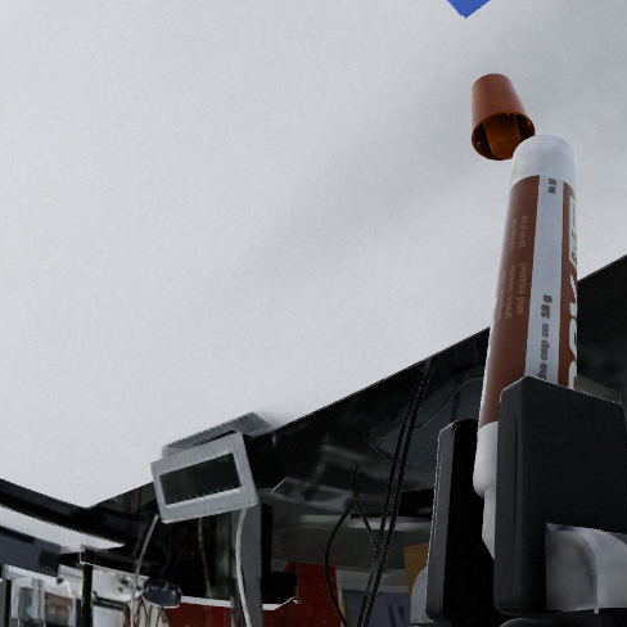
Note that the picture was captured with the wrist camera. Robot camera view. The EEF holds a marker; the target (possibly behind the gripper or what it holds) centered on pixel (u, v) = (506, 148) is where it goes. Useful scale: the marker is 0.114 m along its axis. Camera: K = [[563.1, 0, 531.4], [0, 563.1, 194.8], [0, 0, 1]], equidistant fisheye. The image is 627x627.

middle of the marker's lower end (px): (544, 160)
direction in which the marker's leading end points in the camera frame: [0.06, -0.65, 0.76]
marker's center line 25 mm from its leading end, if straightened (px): (566, 228)
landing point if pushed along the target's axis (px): (538, 139)
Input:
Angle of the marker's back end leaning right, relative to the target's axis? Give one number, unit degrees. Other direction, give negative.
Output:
-13
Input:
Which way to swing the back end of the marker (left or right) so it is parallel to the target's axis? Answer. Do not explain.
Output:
right
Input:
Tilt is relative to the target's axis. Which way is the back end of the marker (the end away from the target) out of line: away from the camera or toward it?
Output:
Toward it
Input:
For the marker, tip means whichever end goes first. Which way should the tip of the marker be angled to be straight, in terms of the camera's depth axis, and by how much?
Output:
Toward the camera, 9°
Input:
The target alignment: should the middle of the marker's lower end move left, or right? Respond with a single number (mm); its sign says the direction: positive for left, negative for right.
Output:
9
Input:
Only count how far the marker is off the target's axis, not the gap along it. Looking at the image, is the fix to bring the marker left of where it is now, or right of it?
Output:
The fix is to bring it left.
